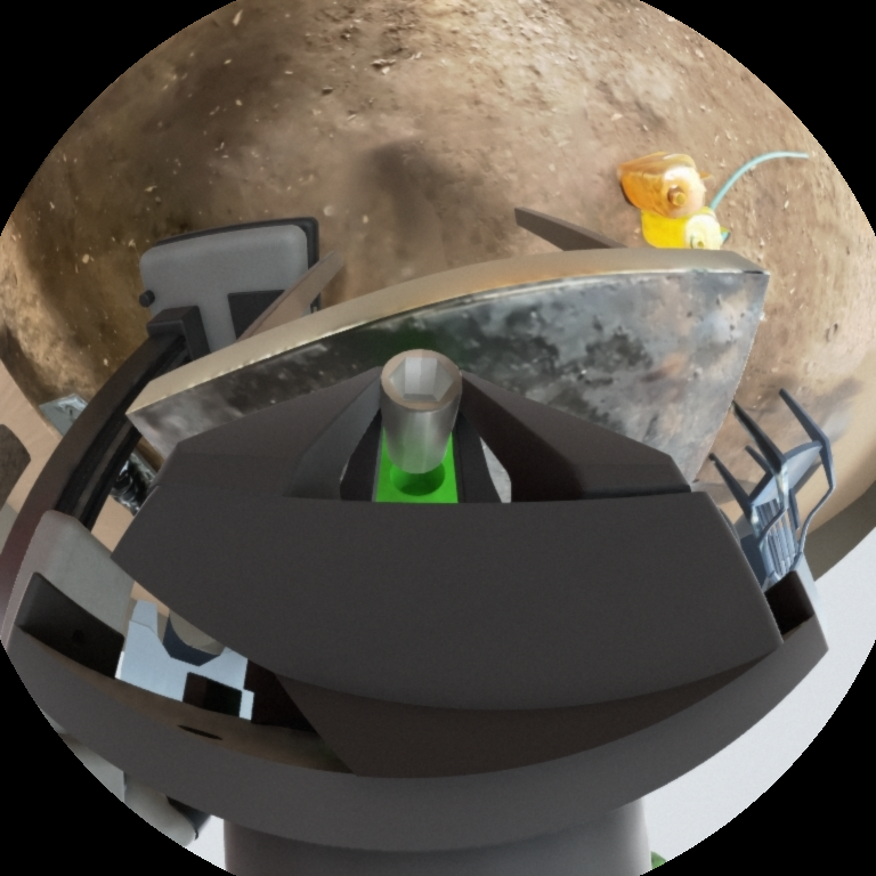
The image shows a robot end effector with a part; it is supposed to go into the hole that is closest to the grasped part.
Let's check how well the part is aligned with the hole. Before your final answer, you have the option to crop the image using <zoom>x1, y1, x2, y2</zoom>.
<zoom>270, 310, 600, 640</zoom>
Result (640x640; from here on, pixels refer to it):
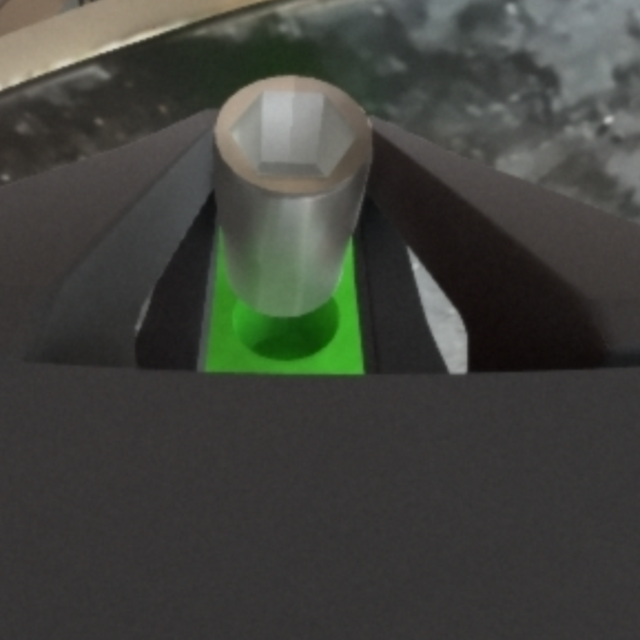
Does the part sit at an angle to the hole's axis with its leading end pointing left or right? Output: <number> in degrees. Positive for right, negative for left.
-3
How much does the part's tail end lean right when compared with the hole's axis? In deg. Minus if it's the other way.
3
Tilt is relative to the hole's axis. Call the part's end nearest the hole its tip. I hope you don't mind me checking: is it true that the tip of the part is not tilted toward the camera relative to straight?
Yes
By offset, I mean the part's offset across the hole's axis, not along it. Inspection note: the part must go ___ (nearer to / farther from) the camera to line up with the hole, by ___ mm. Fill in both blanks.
Farther from, 8.1 mm
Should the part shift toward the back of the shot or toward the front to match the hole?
Toward the back
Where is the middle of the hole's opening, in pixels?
[286, 316]
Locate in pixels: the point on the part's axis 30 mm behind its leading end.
[290, 165]
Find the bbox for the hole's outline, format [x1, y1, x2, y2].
[231, 275, 340, 360]
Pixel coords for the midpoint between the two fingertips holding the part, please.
[288, 146]
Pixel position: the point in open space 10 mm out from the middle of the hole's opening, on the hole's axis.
[285, 286]
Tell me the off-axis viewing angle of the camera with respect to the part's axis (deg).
29°
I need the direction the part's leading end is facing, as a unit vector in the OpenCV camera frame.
[-0.09, 0.51, 0.85]
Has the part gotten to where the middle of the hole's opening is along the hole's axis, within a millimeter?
No
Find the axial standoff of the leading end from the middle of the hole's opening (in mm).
25.3 mm
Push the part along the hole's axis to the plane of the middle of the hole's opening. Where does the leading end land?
[285, 345]
